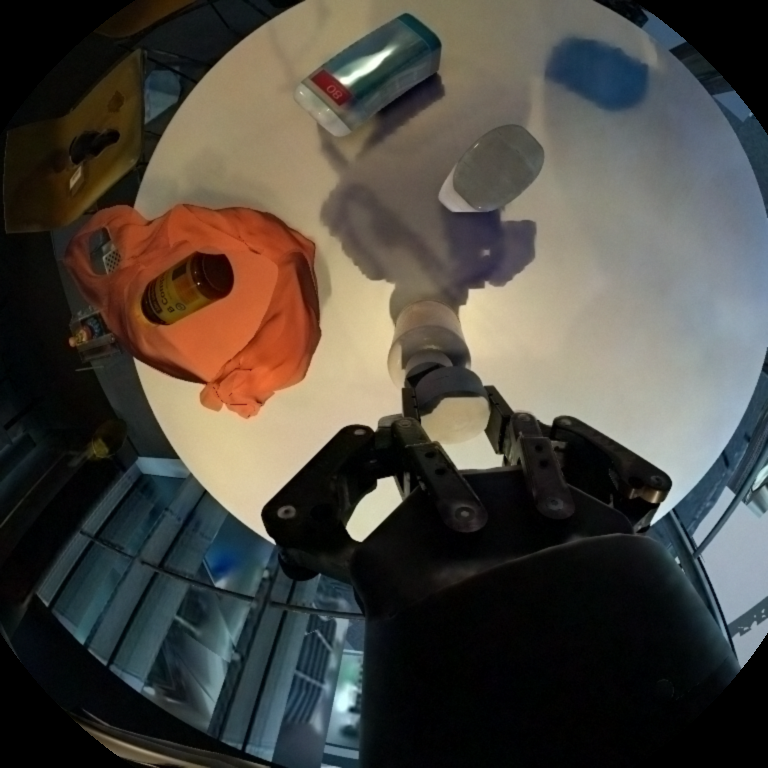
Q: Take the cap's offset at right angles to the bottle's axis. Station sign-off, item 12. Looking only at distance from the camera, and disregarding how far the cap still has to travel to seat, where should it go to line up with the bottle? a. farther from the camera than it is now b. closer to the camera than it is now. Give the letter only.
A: a

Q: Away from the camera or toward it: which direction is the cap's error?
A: Toward the camera.

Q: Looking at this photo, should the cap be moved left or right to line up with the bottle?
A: It should be moved left.

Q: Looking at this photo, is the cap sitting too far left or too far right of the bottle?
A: It's sitting too far right.

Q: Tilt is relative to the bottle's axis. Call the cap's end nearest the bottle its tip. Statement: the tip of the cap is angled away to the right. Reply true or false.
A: false

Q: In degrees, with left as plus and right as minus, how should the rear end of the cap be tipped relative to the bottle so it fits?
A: +4°

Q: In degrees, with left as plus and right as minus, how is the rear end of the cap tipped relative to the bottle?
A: -4°

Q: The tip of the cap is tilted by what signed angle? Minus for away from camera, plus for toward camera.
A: +10°

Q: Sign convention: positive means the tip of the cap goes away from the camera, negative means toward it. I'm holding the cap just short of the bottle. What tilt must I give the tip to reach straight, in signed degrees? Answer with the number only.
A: 10

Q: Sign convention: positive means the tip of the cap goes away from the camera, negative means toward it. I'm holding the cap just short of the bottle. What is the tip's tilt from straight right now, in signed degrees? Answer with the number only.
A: -10
